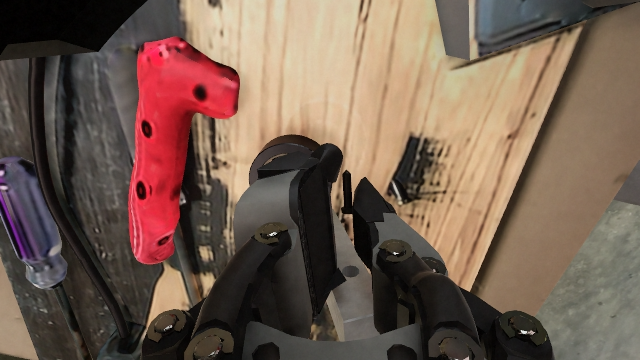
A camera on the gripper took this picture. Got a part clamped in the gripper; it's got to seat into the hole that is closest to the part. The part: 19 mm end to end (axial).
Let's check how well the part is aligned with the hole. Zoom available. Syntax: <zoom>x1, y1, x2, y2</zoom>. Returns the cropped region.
<zoom>260, 150, 420, 310</zoom>
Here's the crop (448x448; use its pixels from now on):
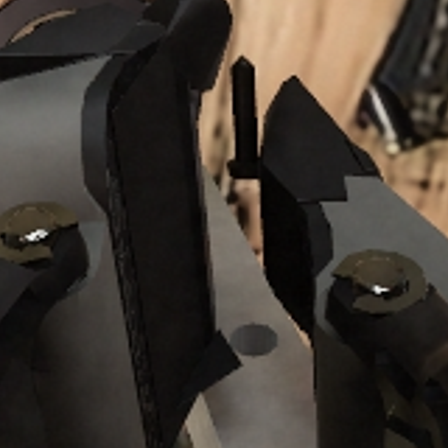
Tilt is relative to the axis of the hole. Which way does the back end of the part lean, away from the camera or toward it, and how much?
Away from the camera, 10 degrees.
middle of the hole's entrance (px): (253, 339)
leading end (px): (248, 174)
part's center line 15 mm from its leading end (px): (243, 80)
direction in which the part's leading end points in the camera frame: [0.07, 0.97, 0.24]
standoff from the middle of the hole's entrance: 32 mm
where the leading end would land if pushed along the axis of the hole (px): (257, 339)
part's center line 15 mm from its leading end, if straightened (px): (243, 86)
